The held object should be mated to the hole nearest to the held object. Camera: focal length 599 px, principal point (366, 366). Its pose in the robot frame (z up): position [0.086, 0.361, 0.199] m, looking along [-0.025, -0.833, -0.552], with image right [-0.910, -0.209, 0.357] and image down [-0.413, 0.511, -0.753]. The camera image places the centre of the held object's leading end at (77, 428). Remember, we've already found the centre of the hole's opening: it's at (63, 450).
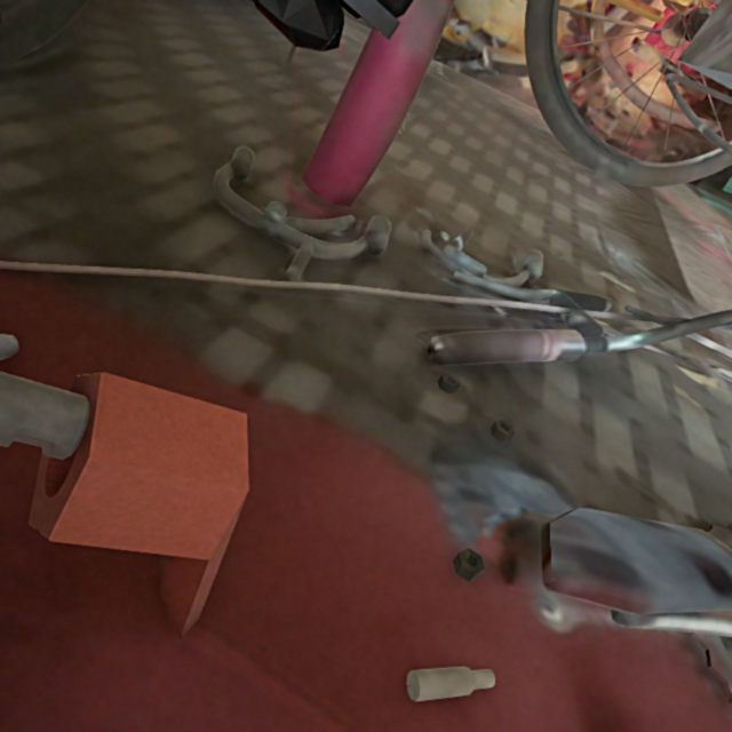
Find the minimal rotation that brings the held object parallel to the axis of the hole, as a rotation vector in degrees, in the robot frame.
[-1, 1, 0]

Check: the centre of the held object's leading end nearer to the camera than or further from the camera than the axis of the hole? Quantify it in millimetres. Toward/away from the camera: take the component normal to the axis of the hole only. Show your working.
Leading end at (77, 428), hole at (63, 450)
Gap along the axis ≈ 0.7 mm
Pushed straight in, it lands at (79, 428)
Its miss has a component of 9.0 px nearer to the camera
Scale that way ≈ 1.02 px/mm
Offset = 9.0 / 1.02 = 8.8 mm
So: 8.8 mm nearer

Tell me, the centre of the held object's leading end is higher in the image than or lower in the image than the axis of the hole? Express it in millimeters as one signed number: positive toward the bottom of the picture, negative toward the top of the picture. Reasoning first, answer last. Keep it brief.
Leading end at (77, 428), hole at (63, 450)
Gap along the axis ≈ 0.7 mm
Pushed straight in, it lands at (79, 428)
Its miss has a component of 24.4 px toward the top of the picture
Scale that way ≈ 4.03 px/mm
Offset = 24.4 / 4.03 = 6.1 mm
So: -6.1

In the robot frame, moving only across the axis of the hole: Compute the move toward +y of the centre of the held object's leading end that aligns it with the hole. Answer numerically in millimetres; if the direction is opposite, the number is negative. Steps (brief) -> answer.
Move toward the bottom of the picture ≈ 6.1 mm, along [-0.20, 0.71, -0.67]
Move further from the camera ≈ 8.8 mm, along [0.54, -0.49, -0.68]
y: 6.1 × 0.71 + 8.8 × -0.49 = 0.0 mm
So: 0.0

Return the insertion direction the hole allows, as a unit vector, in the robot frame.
[-0.82, -0.50, -0.29]
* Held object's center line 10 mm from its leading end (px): (34, 417)
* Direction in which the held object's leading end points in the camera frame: [0.73, 0.32, 0.60]
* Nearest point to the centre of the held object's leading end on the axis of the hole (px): (60, 449)
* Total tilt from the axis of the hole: 2°
